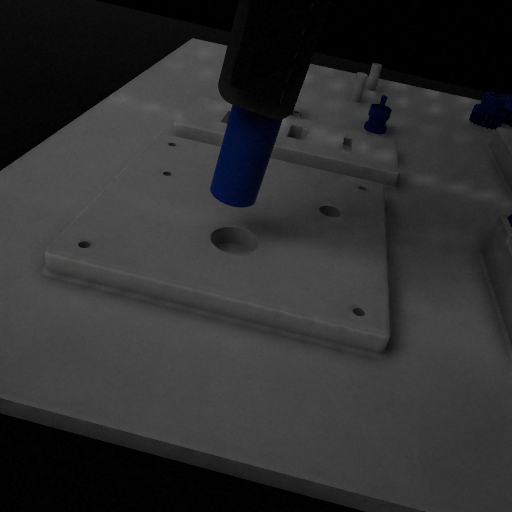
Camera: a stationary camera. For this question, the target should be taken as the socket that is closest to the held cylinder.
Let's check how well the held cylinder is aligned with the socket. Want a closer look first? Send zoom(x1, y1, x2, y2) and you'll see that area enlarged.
zoom(110, 40, 360, 290)
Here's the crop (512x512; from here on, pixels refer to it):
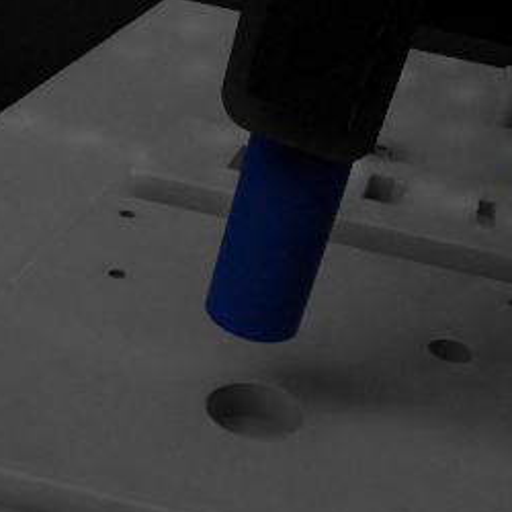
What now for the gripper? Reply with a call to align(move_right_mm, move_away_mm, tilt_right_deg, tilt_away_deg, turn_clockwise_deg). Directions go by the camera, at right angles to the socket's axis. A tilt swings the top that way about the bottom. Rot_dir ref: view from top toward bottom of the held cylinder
align(3.2, -0.8, -7, 1, 0)
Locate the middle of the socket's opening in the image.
x=255, y=408
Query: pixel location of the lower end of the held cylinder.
x=251, y=317
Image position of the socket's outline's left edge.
x=206, y=400
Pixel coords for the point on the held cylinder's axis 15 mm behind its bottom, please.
x=275, y=237
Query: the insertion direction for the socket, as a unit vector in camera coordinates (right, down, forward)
[-0.16, 0.81, 0.56]
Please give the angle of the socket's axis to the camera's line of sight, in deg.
57.2
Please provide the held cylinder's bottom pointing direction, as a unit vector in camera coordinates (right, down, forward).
[-0.28, 0.78, 0.56]
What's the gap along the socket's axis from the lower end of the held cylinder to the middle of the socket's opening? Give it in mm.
17.1 mm
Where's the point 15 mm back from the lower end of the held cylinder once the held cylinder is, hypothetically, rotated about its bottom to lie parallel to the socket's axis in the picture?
x=264, y=234
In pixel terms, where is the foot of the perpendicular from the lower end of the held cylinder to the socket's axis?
x=270, y=323
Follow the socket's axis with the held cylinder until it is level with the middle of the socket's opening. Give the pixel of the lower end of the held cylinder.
x=238, y=403
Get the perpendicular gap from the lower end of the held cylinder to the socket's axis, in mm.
3.3
